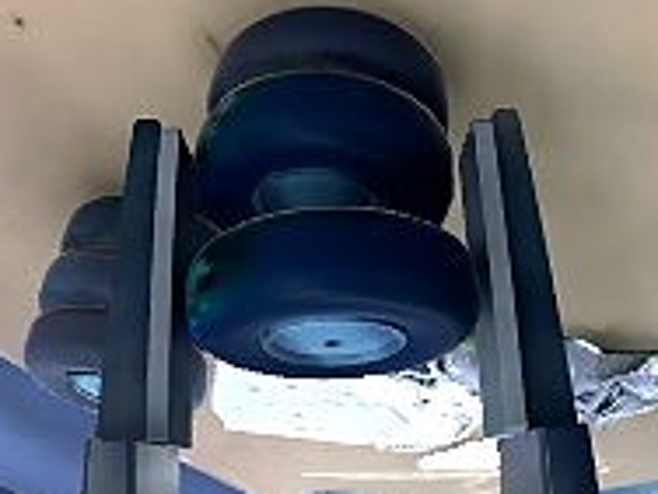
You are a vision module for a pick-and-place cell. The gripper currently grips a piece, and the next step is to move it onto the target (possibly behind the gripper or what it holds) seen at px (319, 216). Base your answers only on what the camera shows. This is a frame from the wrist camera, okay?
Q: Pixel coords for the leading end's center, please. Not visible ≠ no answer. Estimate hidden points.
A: [330, 261]
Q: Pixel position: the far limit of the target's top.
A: [314, 272]
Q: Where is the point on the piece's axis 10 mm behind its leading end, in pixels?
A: [333, 321]
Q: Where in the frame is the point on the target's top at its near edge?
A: [325, 143]
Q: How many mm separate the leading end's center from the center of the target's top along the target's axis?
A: 9 mm
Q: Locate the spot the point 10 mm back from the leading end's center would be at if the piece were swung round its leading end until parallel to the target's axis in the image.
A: [325, 319]
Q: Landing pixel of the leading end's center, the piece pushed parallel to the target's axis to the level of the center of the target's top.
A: [335, 212]
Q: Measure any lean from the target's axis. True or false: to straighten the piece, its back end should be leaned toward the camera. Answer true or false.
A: true
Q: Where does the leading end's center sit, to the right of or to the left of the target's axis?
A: right
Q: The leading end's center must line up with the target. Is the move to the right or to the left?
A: left
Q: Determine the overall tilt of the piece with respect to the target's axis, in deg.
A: 8°
